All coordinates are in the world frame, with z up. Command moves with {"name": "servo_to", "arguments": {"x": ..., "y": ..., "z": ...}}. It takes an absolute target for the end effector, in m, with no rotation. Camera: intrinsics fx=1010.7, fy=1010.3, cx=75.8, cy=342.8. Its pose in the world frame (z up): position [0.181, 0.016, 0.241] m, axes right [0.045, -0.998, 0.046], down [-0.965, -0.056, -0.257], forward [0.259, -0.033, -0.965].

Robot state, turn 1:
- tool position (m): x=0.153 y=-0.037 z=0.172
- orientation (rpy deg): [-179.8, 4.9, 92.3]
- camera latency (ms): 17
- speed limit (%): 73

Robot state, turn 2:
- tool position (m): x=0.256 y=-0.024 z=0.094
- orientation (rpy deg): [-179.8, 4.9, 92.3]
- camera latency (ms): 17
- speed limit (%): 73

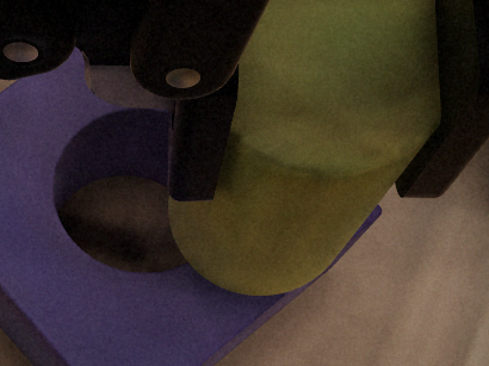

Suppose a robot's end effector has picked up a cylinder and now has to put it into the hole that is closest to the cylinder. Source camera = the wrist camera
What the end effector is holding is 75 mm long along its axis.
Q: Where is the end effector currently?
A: x=0.256 y=-0.024 z=0.094

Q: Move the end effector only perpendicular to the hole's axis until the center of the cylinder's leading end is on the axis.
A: {"name": "servo_to", "arguments": {"x": 0.261, "y": 0.000, "z": 0.094}}

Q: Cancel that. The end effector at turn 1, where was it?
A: x=0.153 y=-0.037 z=0.172

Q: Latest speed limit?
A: 73%
